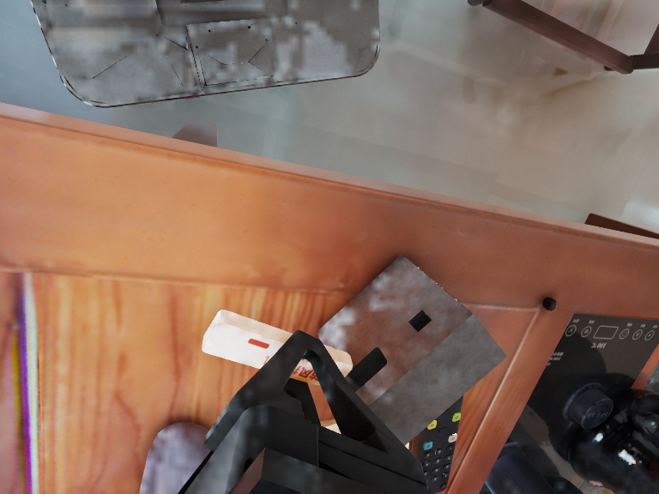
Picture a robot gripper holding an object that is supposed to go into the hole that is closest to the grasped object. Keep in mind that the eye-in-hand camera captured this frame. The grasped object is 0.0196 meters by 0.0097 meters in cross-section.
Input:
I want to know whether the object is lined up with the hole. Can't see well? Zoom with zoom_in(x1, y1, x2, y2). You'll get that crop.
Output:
zoom_in(200, 250, 410, 460)
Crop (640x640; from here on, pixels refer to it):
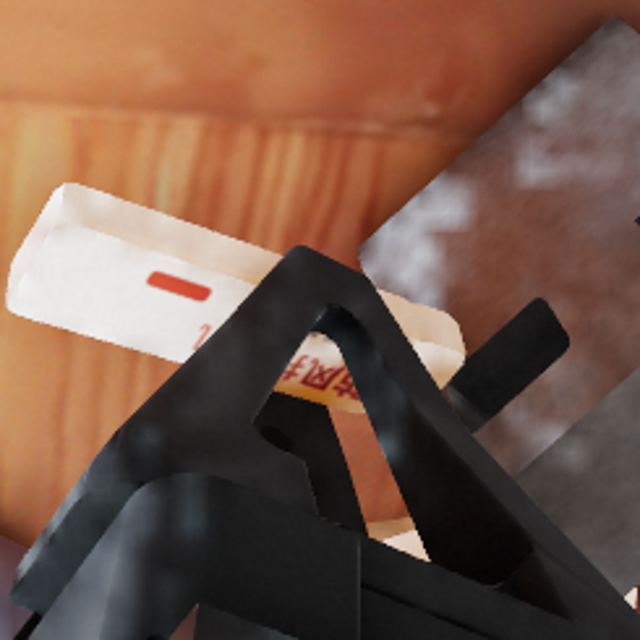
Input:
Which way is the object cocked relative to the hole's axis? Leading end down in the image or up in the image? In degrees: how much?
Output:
17 deg up
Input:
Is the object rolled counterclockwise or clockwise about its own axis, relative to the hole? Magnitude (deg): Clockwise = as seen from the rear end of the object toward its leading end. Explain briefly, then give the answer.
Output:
Across its leading end, its midline runs from (406, 408) to (466, 336)
Matched to the hole, that would run from (408, 415) to (463, 330)
So it's rolled about 9° clockwise
=> 9 deg clockwise
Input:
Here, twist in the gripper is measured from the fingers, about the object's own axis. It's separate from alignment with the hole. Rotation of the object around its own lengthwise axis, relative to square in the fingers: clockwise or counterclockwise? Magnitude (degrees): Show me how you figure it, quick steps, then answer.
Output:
Across its leading end, its midline runs from (406, 408) to (466, 336)
Square in the fingers, that would run from (406, 408) to (465, 336)
So it's rolled about 0°
=> 0 deg
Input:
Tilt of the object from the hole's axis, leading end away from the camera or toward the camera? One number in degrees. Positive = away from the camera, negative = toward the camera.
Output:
-8
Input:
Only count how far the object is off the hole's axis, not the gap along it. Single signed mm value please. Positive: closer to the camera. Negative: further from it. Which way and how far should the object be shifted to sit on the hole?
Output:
6.5
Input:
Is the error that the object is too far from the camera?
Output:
Yes
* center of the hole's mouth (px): (505, 363)
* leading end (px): (435, 373)
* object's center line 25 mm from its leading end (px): (311, 333)
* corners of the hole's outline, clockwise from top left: (441, 381), (540, 292), (574, 344), (468, 439)
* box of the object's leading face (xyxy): [404, 322, 470, 423]
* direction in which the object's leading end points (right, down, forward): [0.83, 0.40, 0.39]
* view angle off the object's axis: 58 deg
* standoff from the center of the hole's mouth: 5.6 mm
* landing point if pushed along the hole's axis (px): (455, 388)
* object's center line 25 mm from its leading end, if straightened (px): (342, 301)
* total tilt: 18 deg
